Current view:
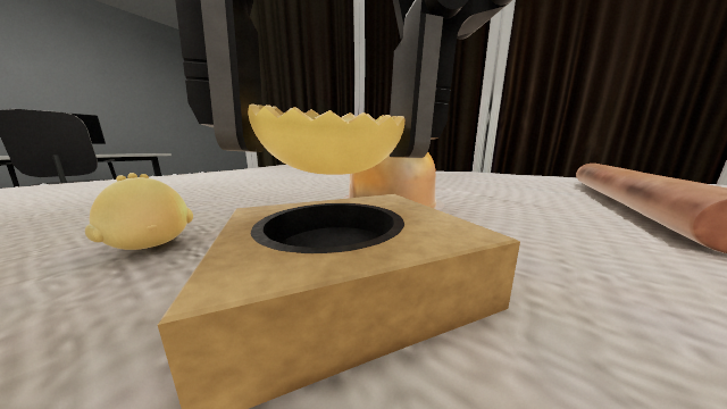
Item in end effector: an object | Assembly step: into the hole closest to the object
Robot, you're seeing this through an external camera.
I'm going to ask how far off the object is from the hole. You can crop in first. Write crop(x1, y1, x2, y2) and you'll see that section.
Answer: crop(210, 40, 440, 270)
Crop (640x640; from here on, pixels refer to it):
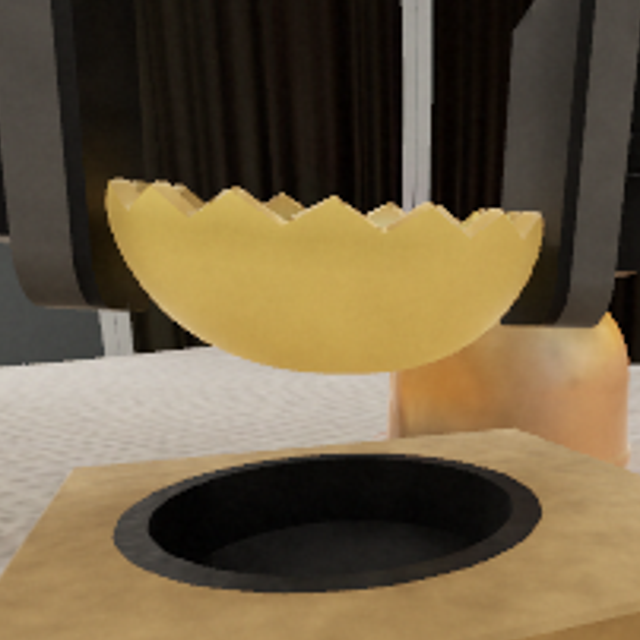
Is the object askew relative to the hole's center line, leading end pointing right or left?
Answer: left
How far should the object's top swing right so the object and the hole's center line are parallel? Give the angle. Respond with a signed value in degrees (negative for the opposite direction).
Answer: -3
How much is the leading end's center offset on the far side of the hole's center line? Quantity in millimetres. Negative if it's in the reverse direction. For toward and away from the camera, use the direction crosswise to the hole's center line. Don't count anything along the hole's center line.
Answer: 0.7
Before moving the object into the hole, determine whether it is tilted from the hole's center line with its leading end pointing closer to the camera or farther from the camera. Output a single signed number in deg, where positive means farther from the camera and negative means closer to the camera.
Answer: 9
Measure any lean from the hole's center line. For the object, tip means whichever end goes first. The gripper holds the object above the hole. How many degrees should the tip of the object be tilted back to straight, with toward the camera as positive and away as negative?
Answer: +9°
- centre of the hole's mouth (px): (337, 500)
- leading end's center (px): (334, 357)
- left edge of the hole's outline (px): (153, 510)
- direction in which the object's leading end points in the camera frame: [-0.07, 0.92, 0.38]
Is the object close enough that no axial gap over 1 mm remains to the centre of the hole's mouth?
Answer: no
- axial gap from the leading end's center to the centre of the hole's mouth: 18.8 mm
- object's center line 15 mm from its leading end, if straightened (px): (328, 231)
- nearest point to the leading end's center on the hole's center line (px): (330, 357)
